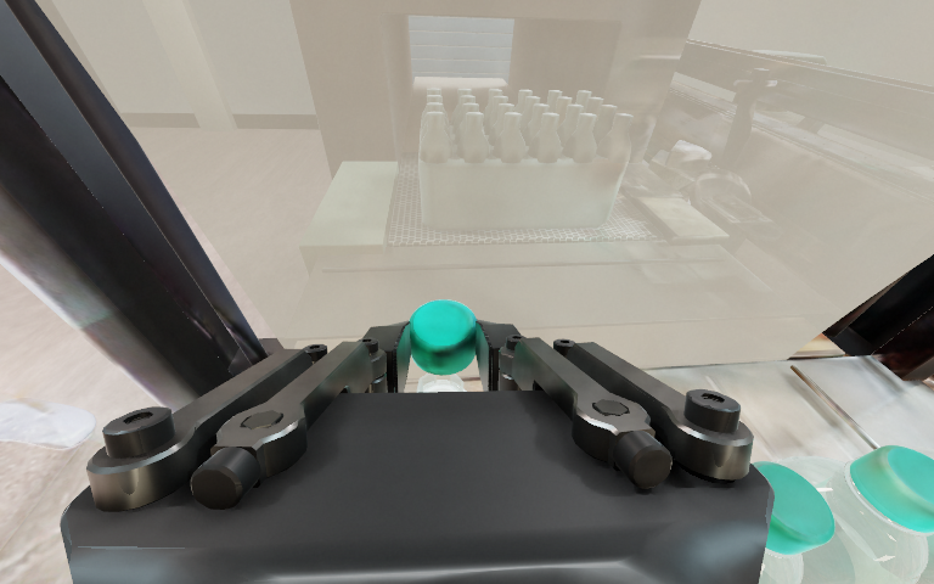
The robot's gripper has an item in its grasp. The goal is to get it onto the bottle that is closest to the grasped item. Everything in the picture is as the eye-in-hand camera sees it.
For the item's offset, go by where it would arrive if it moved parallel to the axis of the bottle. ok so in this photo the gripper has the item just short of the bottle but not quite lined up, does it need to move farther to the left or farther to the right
farther to the left
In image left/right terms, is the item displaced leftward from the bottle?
No
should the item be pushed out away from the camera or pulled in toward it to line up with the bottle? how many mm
pulled in toward the camera, 3 mm
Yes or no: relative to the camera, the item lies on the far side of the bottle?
Yes
